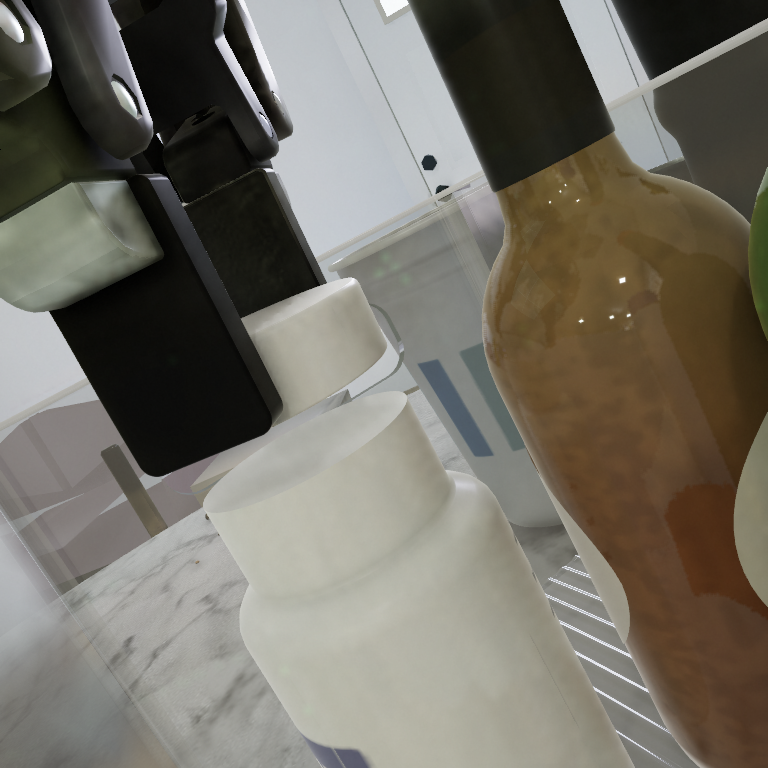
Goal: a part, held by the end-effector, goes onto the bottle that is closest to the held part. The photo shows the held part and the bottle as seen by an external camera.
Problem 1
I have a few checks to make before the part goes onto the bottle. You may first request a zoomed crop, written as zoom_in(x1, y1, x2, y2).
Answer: zoom_in(80, 250, 490, 660)
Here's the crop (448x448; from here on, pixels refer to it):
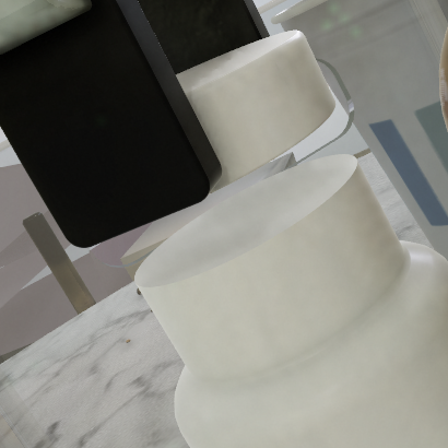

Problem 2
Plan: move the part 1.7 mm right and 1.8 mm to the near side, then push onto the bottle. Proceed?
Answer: No. Swing the part's top 3° left and 2° to the far side, pivoting on its lower end. Then make that move, and slide it straight on.

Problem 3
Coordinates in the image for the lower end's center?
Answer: (205,163)

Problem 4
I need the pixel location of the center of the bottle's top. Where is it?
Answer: (246,214)

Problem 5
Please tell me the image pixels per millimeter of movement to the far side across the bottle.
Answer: 1.3

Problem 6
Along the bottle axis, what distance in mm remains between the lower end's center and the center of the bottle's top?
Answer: 10.3 mm

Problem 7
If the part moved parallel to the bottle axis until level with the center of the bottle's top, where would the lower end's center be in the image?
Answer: (235,217)
